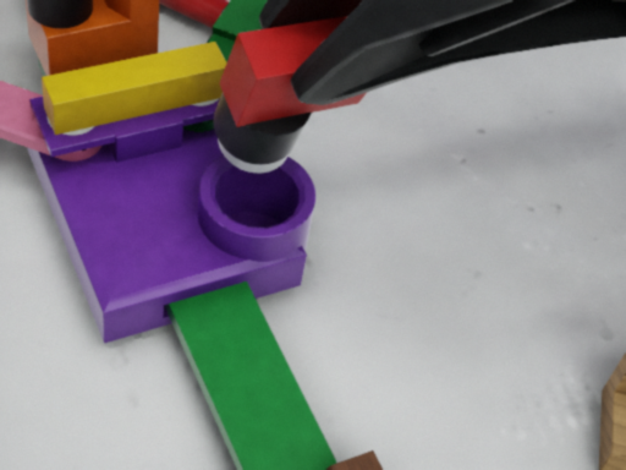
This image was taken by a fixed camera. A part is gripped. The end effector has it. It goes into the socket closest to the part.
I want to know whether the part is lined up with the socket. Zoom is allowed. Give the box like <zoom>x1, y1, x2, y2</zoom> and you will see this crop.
<zoom>100, 0, 440, 340</zoom>
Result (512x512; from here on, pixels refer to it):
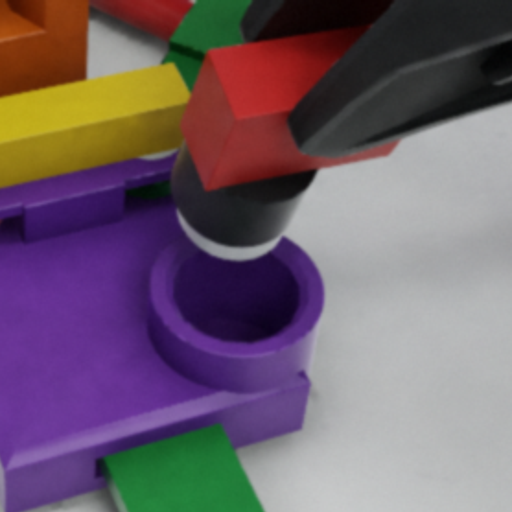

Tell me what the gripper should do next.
Swing the part's back end 10° to the left and 10° further from the camera, pivoting on its lower end. Shift the part 3.3 mm to the right and 6.2 mm nearer to the camera. Then push it straight in.

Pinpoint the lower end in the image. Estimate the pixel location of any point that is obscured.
[229, 216]

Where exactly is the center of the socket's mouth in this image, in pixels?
[237, 287]

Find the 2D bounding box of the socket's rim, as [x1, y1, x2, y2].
[169, 236, 304, 340]

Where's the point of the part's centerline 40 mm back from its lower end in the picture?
[283, 98]

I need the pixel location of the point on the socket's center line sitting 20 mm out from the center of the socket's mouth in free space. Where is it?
[246, 217]

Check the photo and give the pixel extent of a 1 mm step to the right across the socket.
5.2

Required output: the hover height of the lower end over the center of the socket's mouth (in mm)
12.7 mm

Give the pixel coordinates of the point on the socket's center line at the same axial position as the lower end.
[243, 243]

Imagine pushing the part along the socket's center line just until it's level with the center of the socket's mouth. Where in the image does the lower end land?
[223, 261]

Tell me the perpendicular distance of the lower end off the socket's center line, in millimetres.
7.0 mm
